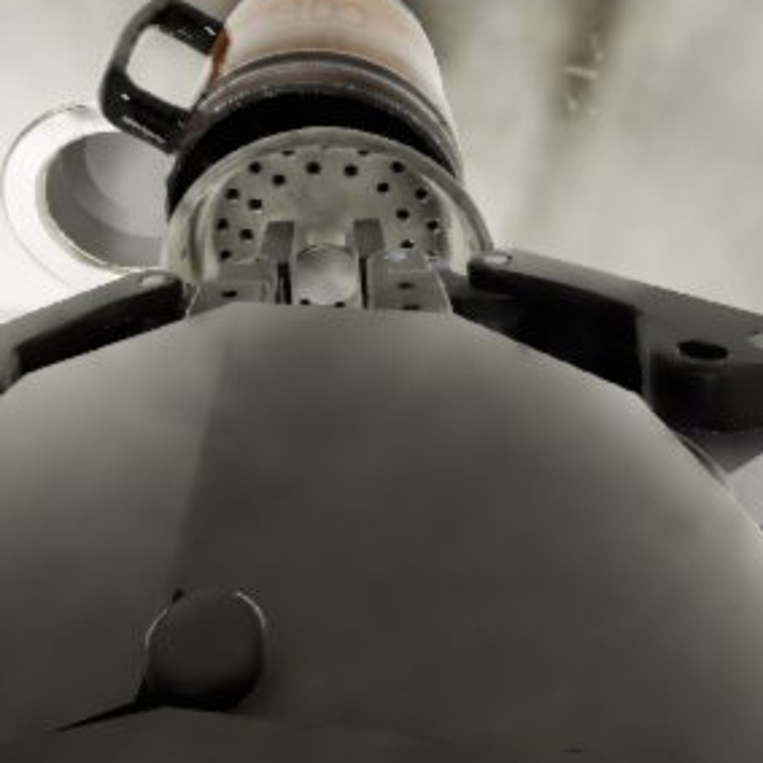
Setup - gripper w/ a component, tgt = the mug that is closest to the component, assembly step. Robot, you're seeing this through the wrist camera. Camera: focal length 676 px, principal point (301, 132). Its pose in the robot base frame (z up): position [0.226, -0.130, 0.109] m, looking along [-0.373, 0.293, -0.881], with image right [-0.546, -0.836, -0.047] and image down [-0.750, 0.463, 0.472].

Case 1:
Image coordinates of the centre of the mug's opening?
(314, 223)
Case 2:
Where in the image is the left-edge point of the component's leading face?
(211, 234)
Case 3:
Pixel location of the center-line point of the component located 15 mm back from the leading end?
(326, 271)
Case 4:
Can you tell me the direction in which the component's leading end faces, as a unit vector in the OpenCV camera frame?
[0.05, -0.40, 0.92]
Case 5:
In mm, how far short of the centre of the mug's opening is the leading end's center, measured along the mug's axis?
6.5 mm
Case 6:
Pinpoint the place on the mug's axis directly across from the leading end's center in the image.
(313, 238)
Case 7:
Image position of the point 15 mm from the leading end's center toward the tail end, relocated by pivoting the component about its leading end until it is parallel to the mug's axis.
(326, 275)
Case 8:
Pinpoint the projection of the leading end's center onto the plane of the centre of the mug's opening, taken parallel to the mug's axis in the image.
(327, 224)
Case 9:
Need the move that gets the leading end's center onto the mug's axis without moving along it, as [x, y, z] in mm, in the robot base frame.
[2.2, 3.0, 0.0]
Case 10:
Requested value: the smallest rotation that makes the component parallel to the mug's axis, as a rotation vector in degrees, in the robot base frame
[-3, -4, 0]
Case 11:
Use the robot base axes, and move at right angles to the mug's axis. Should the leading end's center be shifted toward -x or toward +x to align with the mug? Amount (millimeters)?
2.2 mm +x
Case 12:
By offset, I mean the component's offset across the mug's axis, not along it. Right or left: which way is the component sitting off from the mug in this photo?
right
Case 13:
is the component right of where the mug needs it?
yes
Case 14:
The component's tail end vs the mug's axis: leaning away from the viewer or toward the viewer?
Toward
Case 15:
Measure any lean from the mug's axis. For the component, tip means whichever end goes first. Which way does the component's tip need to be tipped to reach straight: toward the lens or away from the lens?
Toward the lens, by 5°.
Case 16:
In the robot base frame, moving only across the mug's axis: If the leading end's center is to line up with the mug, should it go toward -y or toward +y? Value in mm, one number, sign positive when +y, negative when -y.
3.0
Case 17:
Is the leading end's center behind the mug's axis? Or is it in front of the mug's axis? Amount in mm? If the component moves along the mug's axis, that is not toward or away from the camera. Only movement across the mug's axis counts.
0.1 mm behind
